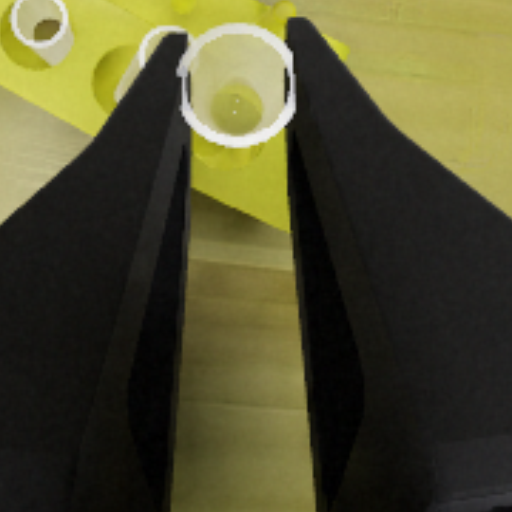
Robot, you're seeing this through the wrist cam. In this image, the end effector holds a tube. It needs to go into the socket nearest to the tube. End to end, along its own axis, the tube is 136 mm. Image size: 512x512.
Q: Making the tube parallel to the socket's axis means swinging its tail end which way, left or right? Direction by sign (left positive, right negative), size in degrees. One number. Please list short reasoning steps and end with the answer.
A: Leading end at (236, 109)
50 mm back along its center line: (237, 104)
If it were straight, that would be at (262, 102)
The difference has a component of 25.6 px left
At about 4.53 px/mm, that's 25.6 / 4.53 = 5.7 mm
Its tail end leans asin(5.7 / 50) = 7° that way, so its leading end points right
Answer: -7
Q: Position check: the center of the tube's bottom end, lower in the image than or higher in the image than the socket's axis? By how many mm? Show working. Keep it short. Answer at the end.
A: Leading end at (236, 109), socket at (227, 132)
Gap along the axis ≈ 15.2 mm
Pushed straight in, it lands at (230, 111)
Its miss has a component of 20.8 px up in the image
Scale that way ≈ 3.34 px/mm
Offset = 20.8 / 3.34 = 6.2 mm
Answer: Higher, 6.2 mm
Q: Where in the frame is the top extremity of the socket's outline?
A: (227, 93)
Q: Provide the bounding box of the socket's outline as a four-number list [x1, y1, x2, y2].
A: [188, 93, 266, 170]
